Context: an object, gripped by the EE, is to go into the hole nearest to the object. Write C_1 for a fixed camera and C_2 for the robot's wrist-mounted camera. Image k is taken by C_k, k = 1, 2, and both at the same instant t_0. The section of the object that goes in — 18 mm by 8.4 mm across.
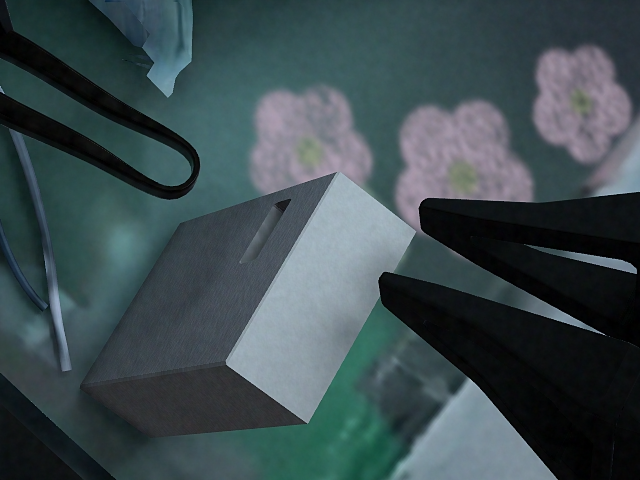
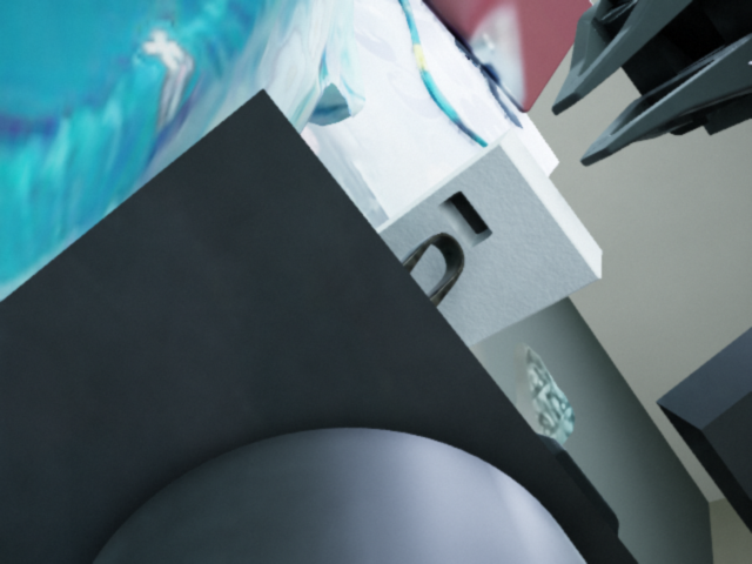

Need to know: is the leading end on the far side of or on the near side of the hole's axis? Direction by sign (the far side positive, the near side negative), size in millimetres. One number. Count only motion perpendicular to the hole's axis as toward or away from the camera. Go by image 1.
0.1
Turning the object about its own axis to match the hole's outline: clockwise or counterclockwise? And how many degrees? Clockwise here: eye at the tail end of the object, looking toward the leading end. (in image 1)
counterclockwise, 2 deg
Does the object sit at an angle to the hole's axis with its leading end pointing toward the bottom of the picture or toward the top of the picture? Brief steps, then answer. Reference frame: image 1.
Leading end at [195, 182]
50 mm back along its center line: [35, 94]
If it were straight, that would be at [50, 72]
The difference has a component of 26.7 px toward the bottom of the picture
At about 3.7 px/mm, that's 26.7 / 3.7 = 7.2 mm
Its tail end leans asin(7.2 / 50) = 8° that way, so its leading end points toward the top of the picture
Final answer: up
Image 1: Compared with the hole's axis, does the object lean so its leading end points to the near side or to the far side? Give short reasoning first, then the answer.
If it were straight, the object would be seen about 76° from end-on
It's seen about 93° from end-on
Its tail end leans 93 - 76 = 17° to the far side, so its leading end points to the near side
Final answer: near side
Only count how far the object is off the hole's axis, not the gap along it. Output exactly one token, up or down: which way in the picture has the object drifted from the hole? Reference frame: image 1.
down
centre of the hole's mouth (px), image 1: [265, 231]
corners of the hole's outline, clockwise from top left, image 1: [274, 203], [292, 197], [255, 259], [237, 264]
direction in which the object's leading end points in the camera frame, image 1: [0.88, 0.48, 0.01]
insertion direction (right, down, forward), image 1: [0.76, 0.58, 0.31]
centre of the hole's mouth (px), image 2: [464, 220]
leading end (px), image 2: [450, 245]
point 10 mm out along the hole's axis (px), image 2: [459, 229]
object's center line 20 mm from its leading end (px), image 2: [422, 278]
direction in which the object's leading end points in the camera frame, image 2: [0.54, -0.57, 0.62]
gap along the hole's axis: 24.3 mm
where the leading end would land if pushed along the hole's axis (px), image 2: [465, 222]
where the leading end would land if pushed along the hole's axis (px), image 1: [263, 233]
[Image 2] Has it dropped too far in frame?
Yes
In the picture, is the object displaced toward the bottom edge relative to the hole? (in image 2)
Yes
